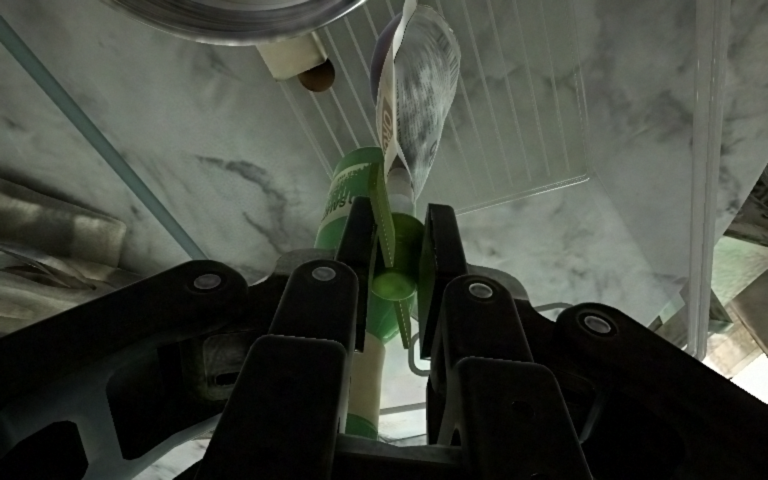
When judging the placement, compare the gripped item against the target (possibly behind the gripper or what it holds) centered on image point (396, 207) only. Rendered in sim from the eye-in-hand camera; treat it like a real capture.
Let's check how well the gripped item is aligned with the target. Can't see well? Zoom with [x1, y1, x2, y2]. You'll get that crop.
[320, 150, 480, 310]
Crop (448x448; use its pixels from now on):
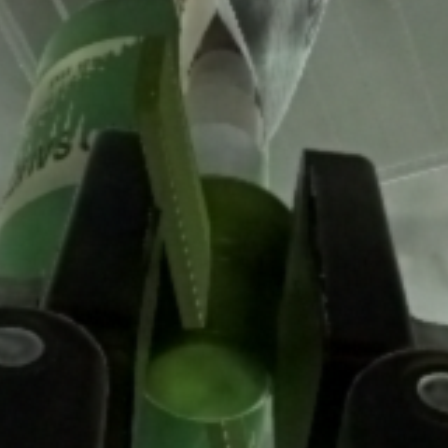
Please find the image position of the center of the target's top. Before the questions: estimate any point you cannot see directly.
(214, 161)
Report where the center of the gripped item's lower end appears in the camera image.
(214, 226)
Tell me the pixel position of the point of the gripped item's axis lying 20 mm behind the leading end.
(203, 379)
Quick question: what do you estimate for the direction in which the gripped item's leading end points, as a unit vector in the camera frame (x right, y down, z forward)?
[0.07, -0.71, 0.70]
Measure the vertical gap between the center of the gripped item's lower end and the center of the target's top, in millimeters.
7.9 mm
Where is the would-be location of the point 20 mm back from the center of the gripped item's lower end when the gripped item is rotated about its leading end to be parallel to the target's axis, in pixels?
(206, 365)
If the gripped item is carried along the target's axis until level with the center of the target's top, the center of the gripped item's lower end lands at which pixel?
(217, 179)
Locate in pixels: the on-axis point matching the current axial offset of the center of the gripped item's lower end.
(211, 207)
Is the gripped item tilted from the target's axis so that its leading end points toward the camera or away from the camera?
toward
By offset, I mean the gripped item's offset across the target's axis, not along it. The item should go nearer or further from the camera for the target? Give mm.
Nearer, 2.5 mm.
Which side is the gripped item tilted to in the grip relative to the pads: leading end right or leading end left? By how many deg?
0 deg
